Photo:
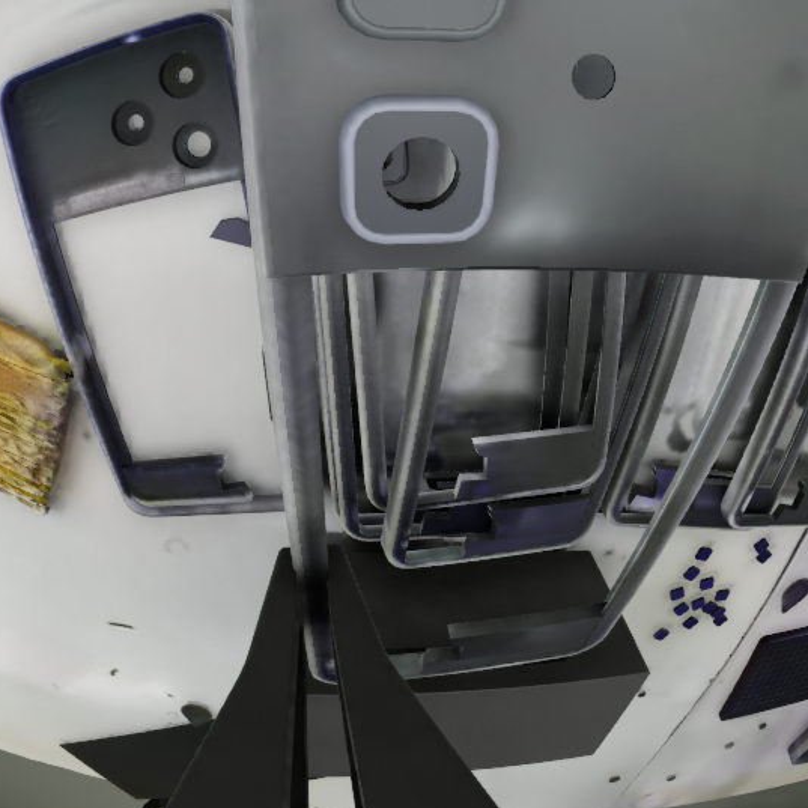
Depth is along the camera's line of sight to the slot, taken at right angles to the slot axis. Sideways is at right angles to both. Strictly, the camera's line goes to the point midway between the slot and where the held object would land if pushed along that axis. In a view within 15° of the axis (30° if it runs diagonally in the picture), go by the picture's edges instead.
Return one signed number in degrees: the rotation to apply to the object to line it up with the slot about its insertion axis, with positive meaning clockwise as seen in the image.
2

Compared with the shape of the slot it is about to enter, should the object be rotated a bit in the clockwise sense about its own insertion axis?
Yes

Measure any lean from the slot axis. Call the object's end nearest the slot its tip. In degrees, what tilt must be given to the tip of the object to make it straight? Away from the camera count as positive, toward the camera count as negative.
-13°

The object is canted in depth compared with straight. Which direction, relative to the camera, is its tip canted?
Away from the camera

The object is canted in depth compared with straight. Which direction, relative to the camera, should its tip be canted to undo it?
Toward the camera

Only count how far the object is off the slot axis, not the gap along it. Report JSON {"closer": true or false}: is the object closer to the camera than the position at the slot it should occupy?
{"closer": true}
